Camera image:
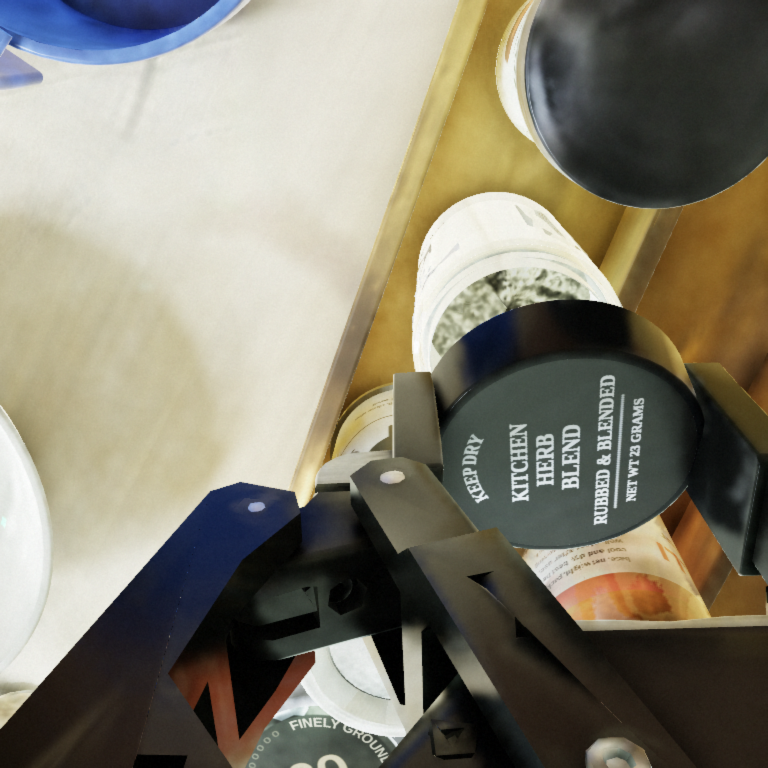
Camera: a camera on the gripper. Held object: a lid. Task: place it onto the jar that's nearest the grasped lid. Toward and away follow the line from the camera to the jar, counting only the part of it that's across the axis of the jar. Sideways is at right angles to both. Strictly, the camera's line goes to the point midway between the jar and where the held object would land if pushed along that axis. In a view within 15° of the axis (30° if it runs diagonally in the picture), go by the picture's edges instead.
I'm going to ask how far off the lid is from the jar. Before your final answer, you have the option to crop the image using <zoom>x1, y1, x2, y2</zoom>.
<zoom>350, 200, 760, 610</zoom>
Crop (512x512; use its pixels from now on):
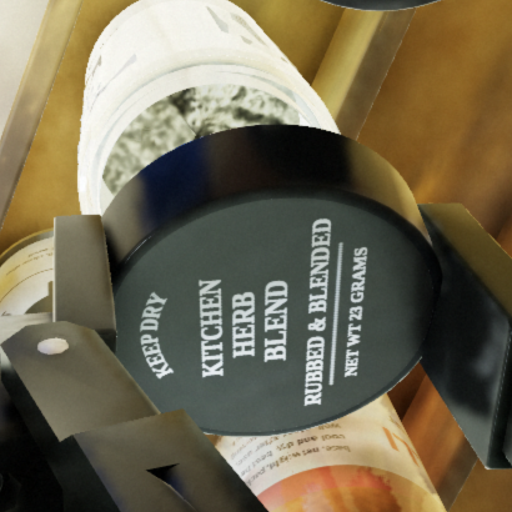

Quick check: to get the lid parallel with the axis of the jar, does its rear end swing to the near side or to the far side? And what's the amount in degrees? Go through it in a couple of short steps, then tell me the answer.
Leading end at (252, 259)
10 mm back along its center line: (264, 305)
If it were straight, that would be at (261, 284)
The difference has a component of 23.0 px to the far side
At about 6.53 px/mm, that's 23.0 / 6.53 = 3.5 mm
Its rear end leans asin(3.5 / 10) = 20° that way, so its leading end points to the near side
Final answer: 20 degrees to the near side

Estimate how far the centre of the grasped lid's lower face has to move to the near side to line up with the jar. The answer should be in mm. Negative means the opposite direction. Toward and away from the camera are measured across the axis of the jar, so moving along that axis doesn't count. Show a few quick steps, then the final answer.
Leading end at (252, 259), jar at (217, 201)
Gap along the axis ≈ 21.6 mm
Pushed straight on, it lands at (236, 214)
Its miss has a component of 18.5 px to the far side
Scale that way ≈ 5.68 px/mm
Offset = 18.5 / 5.68 = 3.3 mm
Final answer: 3.3

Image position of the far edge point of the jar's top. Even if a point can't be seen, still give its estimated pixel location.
(256, 317)

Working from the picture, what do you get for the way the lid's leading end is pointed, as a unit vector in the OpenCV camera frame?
[-0.02, -0.63, 0.77]
